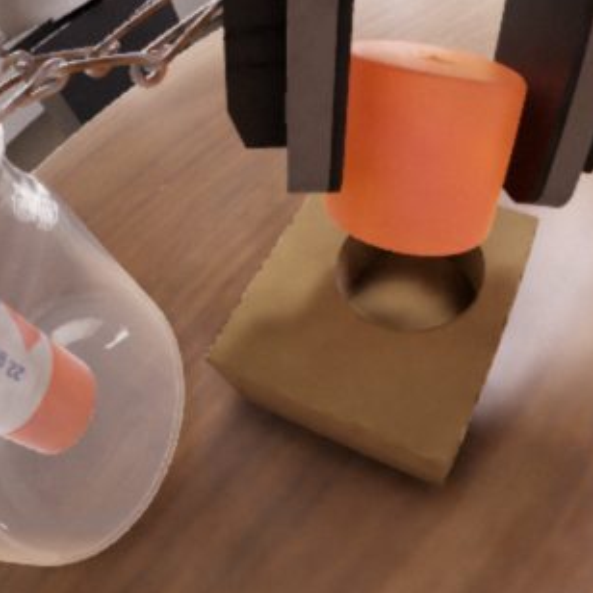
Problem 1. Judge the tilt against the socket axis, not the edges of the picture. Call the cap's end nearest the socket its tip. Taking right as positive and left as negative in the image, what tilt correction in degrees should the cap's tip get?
12°
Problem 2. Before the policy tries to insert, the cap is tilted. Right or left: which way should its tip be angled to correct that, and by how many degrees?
Right, 12 degrees
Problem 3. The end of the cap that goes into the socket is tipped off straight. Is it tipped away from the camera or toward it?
toward
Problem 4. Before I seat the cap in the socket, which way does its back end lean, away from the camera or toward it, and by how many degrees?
Away from the camera, by 18 degrees.
